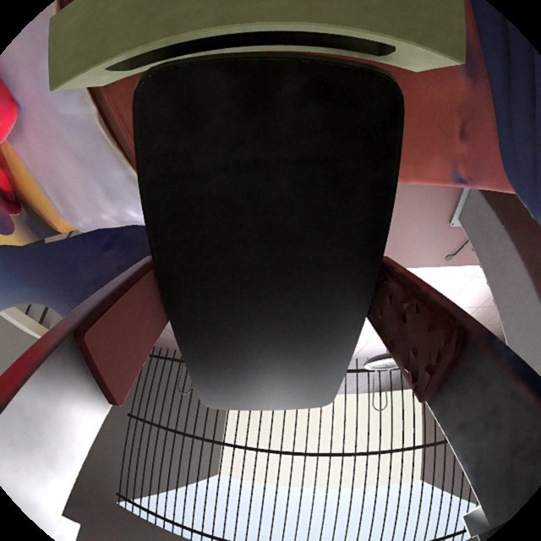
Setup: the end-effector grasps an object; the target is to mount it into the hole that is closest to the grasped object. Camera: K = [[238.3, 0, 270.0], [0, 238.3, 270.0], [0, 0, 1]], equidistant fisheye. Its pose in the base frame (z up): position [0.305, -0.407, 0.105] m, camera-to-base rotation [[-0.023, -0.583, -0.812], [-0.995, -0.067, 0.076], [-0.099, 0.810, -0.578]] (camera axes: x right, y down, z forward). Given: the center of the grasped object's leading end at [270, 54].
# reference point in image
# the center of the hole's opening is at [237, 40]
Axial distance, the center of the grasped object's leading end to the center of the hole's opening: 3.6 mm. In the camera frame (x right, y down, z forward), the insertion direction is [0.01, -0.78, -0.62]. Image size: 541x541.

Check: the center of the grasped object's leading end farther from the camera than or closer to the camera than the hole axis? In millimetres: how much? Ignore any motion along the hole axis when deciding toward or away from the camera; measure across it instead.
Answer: Farther, 1.3 mm
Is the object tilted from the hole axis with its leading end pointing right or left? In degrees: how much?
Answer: Right, 1°
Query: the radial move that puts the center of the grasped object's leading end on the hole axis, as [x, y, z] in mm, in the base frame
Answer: [0.7, 7.3, 2.4]
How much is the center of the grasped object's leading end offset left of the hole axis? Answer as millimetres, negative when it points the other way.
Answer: -7.6
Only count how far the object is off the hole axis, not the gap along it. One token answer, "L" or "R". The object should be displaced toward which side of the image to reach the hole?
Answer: L
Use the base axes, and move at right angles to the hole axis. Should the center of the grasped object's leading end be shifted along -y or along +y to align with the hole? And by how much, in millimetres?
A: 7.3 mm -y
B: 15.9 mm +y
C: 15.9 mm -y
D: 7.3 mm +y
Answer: D
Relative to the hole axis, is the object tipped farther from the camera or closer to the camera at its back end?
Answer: Closer
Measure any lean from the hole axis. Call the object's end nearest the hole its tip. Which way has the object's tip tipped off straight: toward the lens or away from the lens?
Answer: Away from the lens, by 8°.
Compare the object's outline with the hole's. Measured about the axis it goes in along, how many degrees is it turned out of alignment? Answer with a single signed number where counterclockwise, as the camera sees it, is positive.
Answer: -8 degrees
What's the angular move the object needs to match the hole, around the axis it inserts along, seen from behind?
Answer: 8 degrees counterclockwise
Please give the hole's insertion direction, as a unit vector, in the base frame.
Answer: [0.96, 0.00, -0.28]
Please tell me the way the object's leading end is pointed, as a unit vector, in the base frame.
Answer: [0.91, 0.01, -0.41]
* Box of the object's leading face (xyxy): [144, 64, 393, 74]
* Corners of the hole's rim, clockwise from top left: [99, 70], [401, 48], [383, 57], [127, 71]
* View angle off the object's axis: 68°
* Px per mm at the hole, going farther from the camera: 1.1
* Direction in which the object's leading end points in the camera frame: [0.01, -0.86, -0.51]
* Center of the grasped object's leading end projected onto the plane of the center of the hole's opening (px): [270, 41]
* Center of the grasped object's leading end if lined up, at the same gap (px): [237, 53]
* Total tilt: 8°
